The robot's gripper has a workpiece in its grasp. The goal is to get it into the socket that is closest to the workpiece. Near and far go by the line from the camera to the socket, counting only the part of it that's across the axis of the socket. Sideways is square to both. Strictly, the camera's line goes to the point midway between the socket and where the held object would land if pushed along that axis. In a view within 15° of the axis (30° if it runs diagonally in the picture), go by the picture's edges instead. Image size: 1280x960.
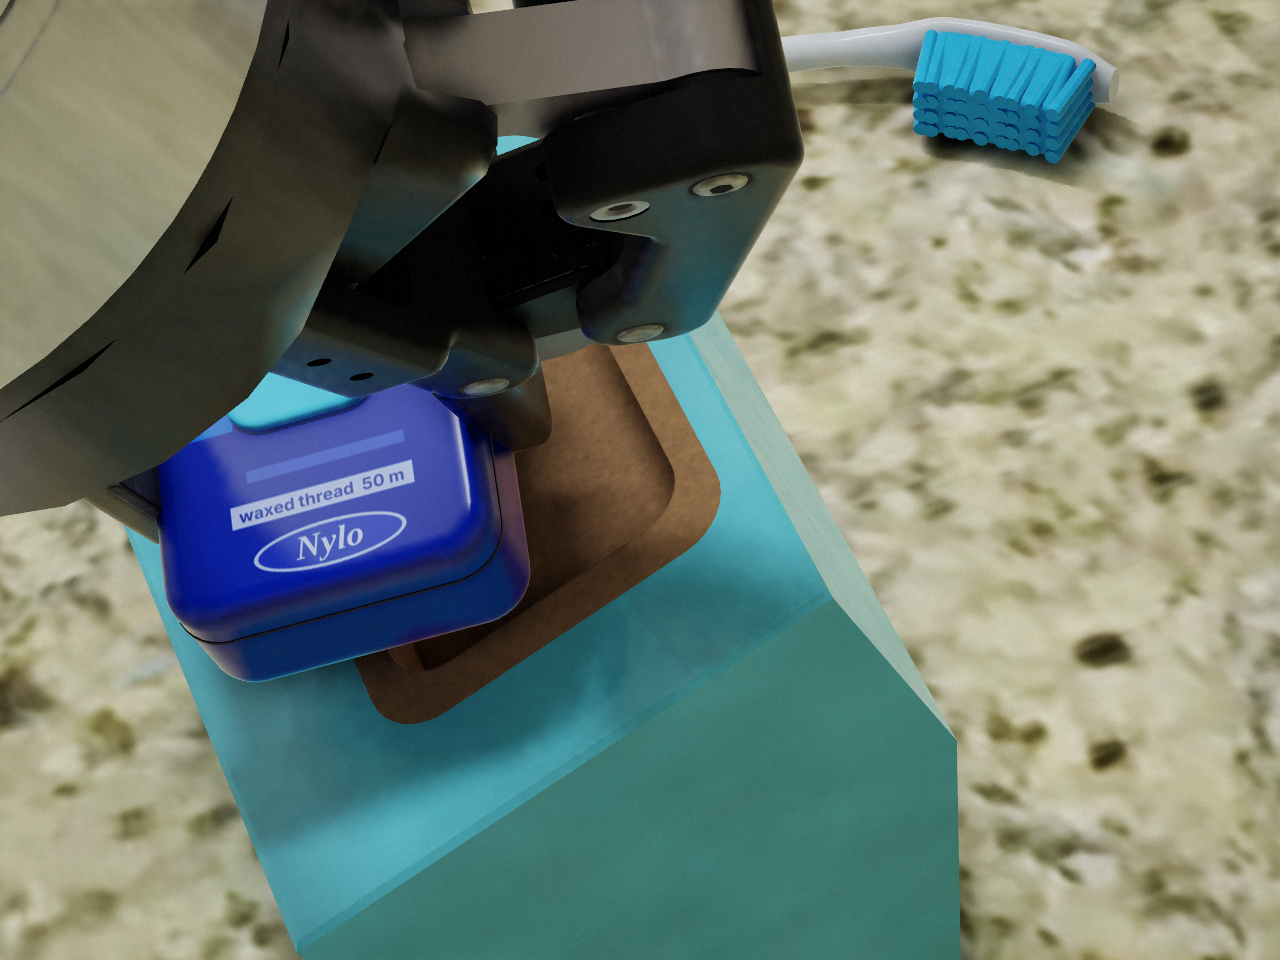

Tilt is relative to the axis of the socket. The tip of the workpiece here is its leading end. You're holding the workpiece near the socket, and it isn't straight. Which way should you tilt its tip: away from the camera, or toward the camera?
toward
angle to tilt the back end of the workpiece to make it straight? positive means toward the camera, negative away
-12°
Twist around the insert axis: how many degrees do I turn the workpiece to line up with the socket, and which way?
17°, counterclockwise
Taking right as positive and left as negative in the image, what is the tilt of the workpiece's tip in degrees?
-5°
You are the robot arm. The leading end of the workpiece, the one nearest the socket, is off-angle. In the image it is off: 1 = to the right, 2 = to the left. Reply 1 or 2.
2
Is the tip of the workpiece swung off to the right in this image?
No.
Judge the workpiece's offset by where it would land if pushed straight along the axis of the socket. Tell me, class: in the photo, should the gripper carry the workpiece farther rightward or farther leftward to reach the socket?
It should carry it farther rightward.
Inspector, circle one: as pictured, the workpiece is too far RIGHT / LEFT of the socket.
Left
